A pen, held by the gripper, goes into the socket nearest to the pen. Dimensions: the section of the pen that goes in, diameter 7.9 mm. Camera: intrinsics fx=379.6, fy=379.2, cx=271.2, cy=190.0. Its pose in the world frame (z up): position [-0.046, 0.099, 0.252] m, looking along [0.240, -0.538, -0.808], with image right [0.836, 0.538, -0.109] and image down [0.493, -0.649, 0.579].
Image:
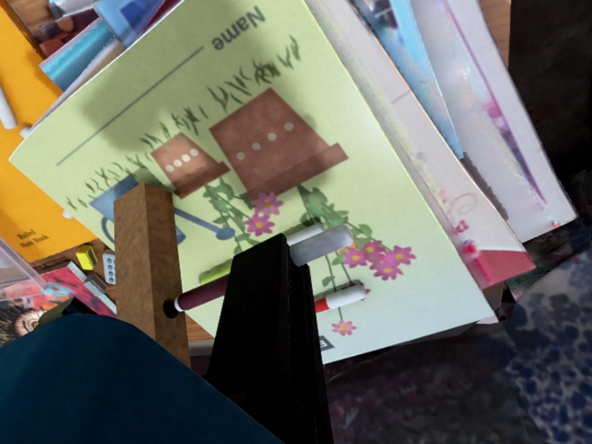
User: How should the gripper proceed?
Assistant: Swing the pen's tail end 4° towards the camera, pivoting on its leading end. Move the pen 1.7 mm towards the camera. Then push it straight in.
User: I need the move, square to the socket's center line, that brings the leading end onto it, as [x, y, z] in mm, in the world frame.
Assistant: [-0.8, 0.3, 1.4]
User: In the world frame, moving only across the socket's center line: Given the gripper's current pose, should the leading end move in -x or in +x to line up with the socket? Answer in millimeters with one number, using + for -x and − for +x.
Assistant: 0.8
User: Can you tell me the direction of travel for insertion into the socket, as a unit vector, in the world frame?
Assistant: [-0.37, -0.93, 0.00]
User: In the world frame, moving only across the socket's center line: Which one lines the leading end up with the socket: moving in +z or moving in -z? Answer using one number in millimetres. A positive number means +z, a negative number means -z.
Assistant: 1.4
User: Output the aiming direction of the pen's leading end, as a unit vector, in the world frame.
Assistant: [-0.41, -0.91, 0.05]
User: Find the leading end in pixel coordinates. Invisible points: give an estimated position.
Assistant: (177, 305)
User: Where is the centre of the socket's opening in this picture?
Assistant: (170, 308)
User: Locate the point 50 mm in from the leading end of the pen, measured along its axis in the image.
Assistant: (269, 266)
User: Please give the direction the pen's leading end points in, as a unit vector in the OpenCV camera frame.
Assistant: [-0.84, 0.42, 0.35]
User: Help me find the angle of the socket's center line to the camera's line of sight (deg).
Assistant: 45°
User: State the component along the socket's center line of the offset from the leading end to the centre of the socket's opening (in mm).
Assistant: 2.5 mm
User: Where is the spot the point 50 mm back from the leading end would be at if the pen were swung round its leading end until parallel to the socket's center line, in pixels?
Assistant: (265, 267)
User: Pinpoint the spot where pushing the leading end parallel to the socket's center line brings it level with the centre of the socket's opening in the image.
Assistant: (173, 306)
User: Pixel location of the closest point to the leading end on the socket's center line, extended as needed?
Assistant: (174, 306)
